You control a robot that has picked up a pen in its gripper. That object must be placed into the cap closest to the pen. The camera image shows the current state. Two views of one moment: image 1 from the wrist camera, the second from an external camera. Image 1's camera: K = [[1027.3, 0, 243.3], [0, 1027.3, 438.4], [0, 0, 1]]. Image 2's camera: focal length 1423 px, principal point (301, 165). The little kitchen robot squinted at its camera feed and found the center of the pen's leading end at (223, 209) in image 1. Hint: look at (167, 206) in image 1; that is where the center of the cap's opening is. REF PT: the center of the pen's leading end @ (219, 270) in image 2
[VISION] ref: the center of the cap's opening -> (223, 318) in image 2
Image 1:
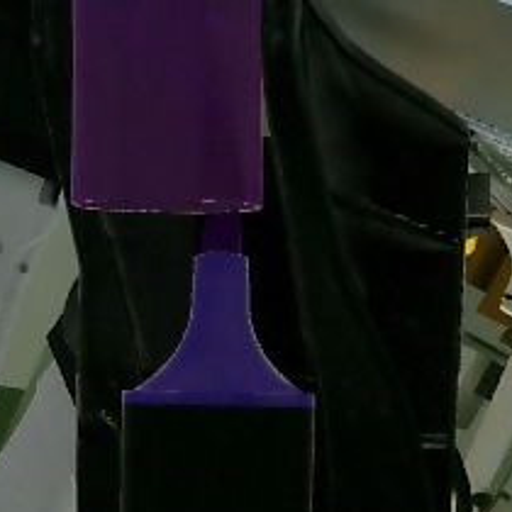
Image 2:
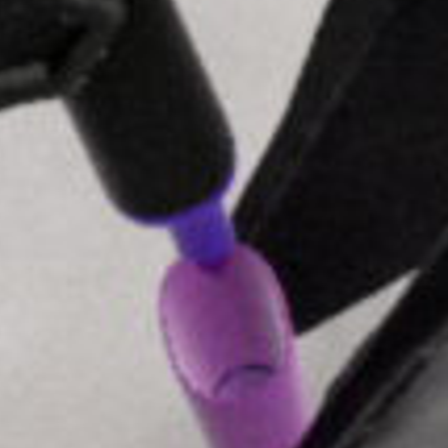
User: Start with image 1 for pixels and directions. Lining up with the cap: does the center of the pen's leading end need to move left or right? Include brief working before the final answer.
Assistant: Leading end at (223, 209), cap at (167, 206)
Gap along the axis ≈ 0.3 mm
Pushed straight in, it lands at (223, 207)
Its miss has a component of 56.2 px right
Scale that way ≈ 7.07 px/mm
Offset = 56.2 / 7.07 = 7.9 mm
=> left
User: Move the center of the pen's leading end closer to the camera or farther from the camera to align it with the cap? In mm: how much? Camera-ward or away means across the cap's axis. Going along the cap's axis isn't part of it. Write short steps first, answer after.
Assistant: Image 1: leading end at (223, 209), cap at (167, 206)
Image 2: leading end at (219, 270), cap at (223, 318)
Let g be the gap along the axis, d the offset away from image 1's camera, and s the offset to the right in image 1
s ≈ 7.9 mm
In image 1 it looks 0.3 mm out along the axis: 0.99 g + 0.1 d = 0.3
In image 2 it looks 1.5 mm across the axis (right is positive): 0.99 d + 0.16 s = 1.5
Solving: g = 0.3 mm, d = 0.2 mm
=> 0.2 mm closer
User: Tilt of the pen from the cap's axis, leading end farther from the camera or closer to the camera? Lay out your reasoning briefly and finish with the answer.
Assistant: If it were straight, the pen would be seen about 84° from end-on
It's seen about 80° from end-on
Its back end leans 84 - 80 = 4° closer to the camera, so its leading end points farther from the camera
=> farther
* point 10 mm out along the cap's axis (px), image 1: (166, 278)
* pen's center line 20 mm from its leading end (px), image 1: (220, 350)
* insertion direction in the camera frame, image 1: [0.02, -0.99, -0.12]
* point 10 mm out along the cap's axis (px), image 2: (207, 270)
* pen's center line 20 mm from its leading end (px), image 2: (175, 174)
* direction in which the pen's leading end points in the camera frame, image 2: [0.23, 0.65, 0.72]
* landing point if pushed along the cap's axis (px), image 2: (219, 271)
